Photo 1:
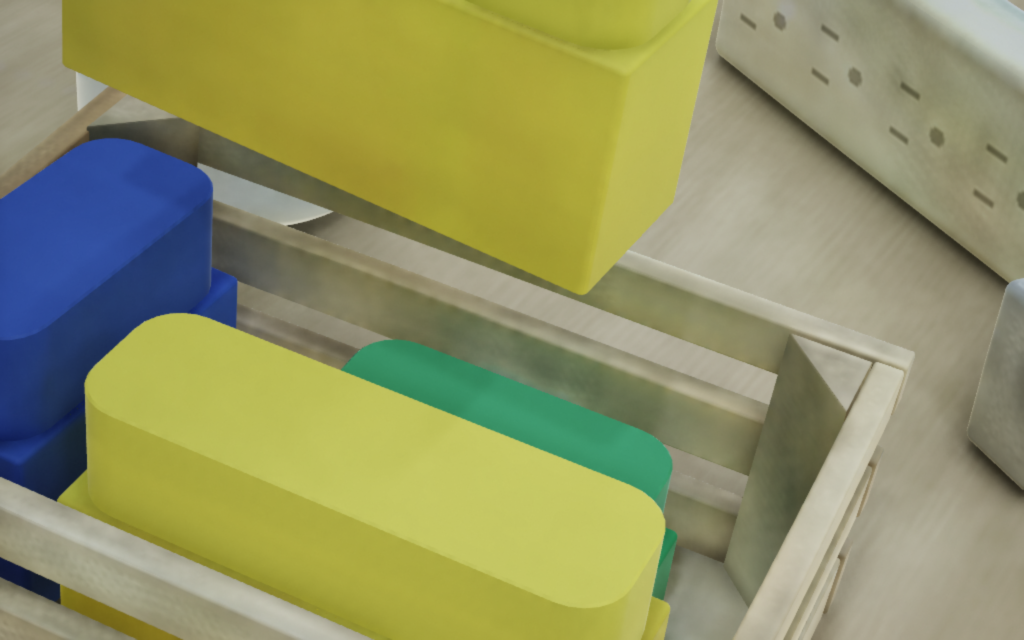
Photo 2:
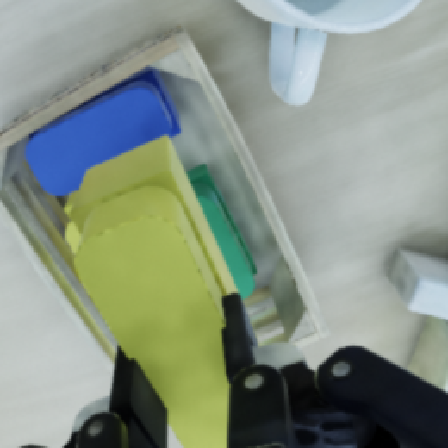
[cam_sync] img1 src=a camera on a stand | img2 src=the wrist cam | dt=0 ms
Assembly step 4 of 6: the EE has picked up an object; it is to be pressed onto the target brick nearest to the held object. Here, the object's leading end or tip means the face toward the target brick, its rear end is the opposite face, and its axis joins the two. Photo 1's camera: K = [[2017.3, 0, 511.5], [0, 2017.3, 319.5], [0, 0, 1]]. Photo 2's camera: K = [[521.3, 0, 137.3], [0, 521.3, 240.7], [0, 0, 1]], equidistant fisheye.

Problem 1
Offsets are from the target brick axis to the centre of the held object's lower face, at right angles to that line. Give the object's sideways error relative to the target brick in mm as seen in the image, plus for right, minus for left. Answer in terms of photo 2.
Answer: -12.5 mm

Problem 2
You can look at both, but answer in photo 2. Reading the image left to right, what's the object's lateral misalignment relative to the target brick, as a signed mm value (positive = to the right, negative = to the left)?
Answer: -12.5 mm

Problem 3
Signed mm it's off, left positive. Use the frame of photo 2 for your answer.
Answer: 12.5 mm

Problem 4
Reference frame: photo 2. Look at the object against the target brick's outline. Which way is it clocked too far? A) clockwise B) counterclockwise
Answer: A

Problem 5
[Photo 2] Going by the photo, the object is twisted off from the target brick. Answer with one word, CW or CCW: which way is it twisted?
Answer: CW

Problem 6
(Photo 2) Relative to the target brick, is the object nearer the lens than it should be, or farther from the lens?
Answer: Nearer
